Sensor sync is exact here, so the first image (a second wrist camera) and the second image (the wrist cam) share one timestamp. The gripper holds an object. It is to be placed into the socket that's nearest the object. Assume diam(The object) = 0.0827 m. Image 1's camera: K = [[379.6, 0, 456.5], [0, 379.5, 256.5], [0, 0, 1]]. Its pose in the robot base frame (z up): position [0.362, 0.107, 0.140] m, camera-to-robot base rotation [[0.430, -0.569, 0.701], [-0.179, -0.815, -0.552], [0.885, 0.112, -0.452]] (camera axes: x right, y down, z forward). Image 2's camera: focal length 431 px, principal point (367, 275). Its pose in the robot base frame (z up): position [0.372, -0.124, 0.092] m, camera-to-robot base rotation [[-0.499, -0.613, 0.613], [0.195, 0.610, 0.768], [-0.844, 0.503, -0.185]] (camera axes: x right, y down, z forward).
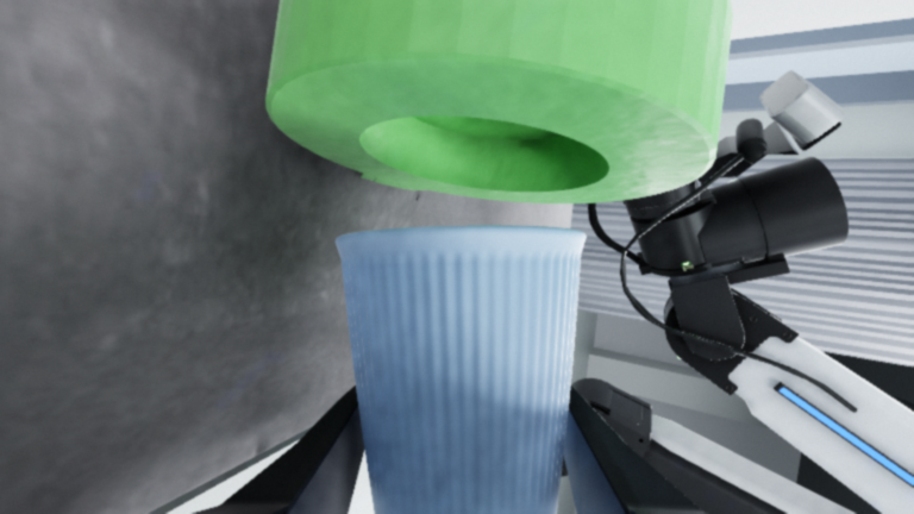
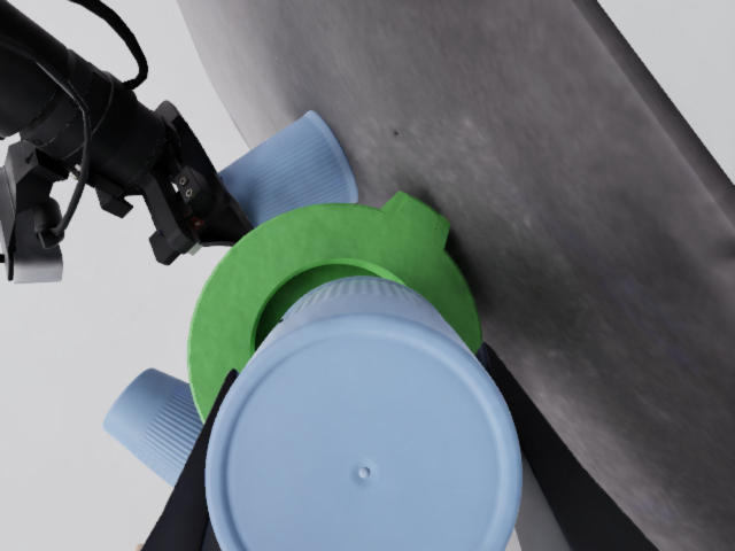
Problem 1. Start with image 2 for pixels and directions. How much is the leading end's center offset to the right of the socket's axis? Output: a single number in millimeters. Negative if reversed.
5
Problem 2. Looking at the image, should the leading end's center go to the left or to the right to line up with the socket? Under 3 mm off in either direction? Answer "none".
left
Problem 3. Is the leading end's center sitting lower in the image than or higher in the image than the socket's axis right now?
lower
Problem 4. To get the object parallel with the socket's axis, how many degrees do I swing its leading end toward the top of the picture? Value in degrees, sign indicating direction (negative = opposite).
-1
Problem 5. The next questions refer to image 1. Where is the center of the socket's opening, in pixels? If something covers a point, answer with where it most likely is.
(481, 164)
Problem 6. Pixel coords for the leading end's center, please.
(460, 237)
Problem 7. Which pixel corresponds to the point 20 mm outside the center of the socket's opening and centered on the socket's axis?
(474, 217)
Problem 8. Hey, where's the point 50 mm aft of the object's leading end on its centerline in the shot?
(462, 383)
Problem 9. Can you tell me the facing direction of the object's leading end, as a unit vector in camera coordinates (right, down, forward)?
[-0.02, -1.00, 0.03]
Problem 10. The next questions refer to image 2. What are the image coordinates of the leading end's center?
(362, 374)
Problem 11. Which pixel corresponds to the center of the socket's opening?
(343, 348)
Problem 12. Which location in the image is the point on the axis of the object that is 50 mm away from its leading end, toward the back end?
(363, 400)
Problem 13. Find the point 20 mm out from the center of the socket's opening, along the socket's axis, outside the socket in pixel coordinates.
(348, 352)
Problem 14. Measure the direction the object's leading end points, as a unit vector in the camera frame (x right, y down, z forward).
[-0.02, 0.07, 1.00]
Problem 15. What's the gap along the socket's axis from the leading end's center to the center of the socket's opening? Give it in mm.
29 mm
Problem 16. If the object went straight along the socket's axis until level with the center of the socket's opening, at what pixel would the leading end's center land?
(353, 365)
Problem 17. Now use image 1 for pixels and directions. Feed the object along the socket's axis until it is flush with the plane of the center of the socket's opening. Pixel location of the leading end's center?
(471, 156)
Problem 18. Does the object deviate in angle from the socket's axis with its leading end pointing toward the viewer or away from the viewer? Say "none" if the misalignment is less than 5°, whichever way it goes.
none
